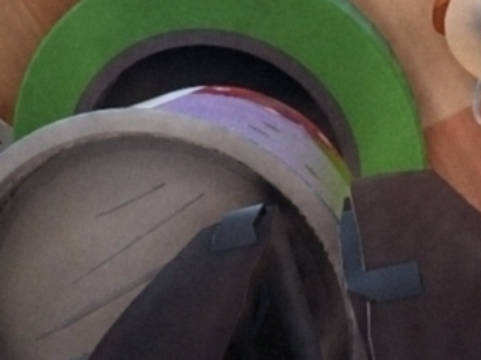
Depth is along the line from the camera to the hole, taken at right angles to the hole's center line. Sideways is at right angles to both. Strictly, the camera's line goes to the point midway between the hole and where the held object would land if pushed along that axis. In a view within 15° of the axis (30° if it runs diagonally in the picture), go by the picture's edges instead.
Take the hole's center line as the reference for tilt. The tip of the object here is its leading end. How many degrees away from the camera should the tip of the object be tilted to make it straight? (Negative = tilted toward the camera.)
-12°

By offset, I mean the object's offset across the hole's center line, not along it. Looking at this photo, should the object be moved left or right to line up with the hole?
It should be moved left.
